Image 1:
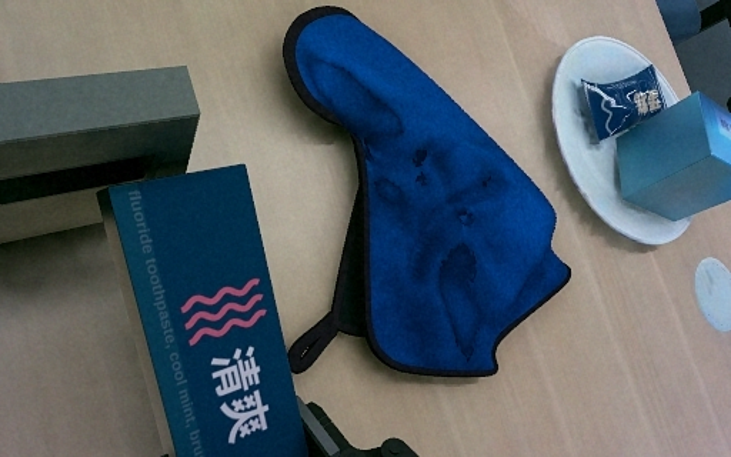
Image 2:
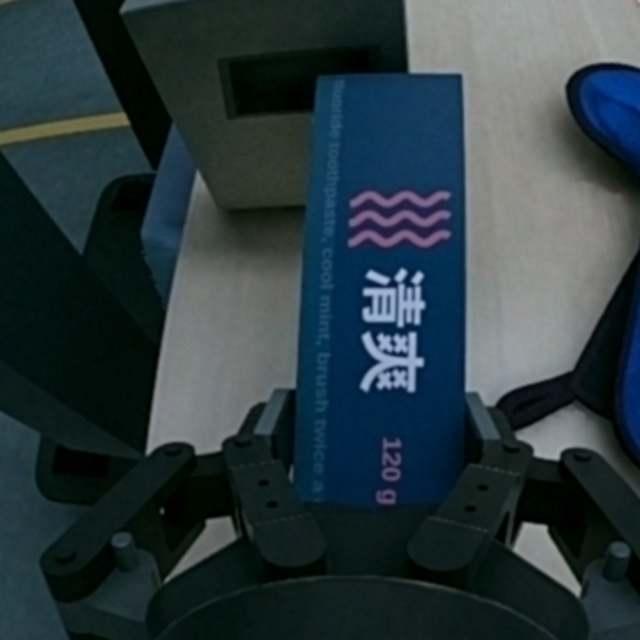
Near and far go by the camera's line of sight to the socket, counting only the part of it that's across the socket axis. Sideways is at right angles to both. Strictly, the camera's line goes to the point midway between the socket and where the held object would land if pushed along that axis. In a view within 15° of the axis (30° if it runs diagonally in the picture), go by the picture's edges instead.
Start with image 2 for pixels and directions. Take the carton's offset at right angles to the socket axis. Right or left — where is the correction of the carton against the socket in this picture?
Left

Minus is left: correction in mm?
-34 mm

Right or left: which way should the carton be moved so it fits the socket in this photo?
left

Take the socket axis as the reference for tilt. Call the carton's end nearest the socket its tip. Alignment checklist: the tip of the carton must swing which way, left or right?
right

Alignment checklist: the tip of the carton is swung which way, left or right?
left

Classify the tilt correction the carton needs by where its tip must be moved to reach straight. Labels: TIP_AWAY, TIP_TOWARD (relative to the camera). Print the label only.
TIP_AWAY

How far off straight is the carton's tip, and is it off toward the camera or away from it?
14°, toward the camera

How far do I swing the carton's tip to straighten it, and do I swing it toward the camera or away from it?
14°, away from the camera
